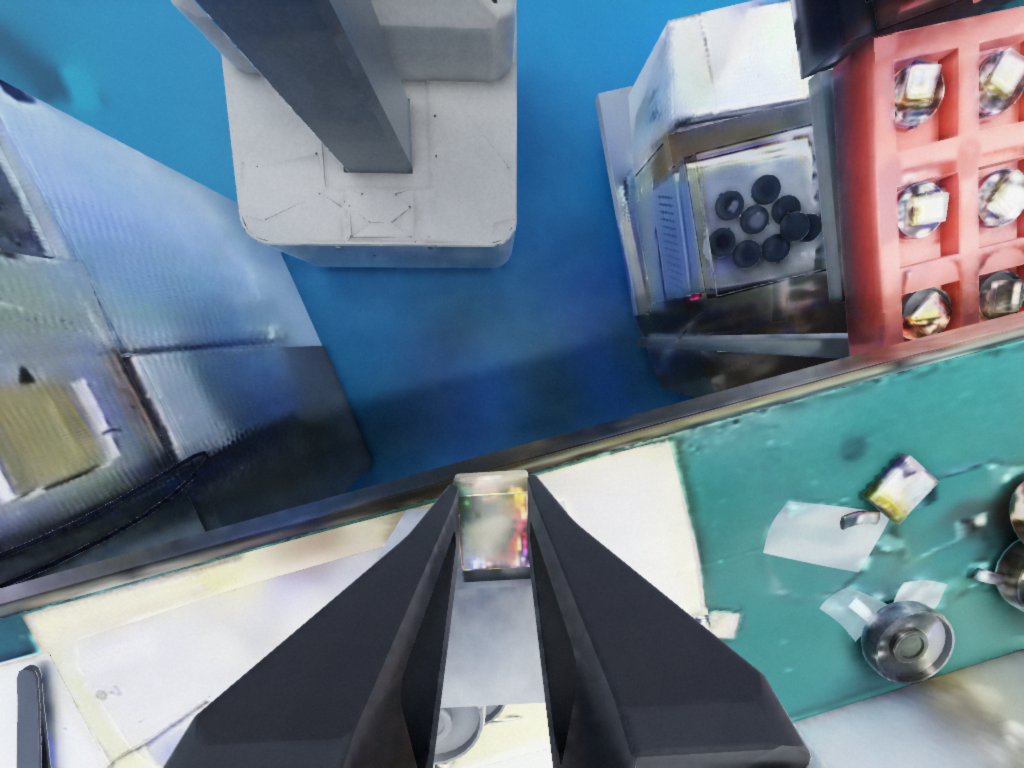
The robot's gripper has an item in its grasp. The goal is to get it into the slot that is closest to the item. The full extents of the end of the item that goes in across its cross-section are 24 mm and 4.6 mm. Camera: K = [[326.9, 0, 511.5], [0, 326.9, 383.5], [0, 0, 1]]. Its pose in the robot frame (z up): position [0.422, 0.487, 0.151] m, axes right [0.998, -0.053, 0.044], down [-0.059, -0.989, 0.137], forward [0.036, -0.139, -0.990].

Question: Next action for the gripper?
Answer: Move the item 2 mm toward the camera. Then slide it straight in.
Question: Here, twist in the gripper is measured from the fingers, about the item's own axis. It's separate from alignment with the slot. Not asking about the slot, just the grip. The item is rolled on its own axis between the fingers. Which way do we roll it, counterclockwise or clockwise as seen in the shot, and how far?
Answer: Counterclockwise, 2°
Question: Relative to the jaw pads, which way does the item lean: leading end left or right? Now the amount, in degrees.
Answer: Right, 4°
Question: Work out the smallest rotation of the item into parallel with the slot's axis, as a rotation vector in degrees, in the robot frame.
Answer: [-1, 0, 0]
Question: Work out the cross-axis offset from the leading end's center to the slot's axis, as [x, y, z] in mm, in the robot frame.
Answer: [0.2, 0.0, 1.8]
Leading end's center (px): [497, 565]
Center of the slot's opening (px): [498, 574]
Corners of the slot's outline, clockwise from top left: [462, 569], [535, 565], [536, 578], [459, 582]
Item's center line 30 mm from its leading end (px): [491, 483]
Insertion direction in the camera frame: [0.06, 0.99, 0.14]
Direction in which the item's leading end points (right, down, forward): [0.06, 0.99, 0.16]
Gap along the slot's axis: 2 mm
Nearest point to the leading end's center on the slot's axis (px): [498, 568]
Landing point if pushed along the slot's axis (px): [497, 570]
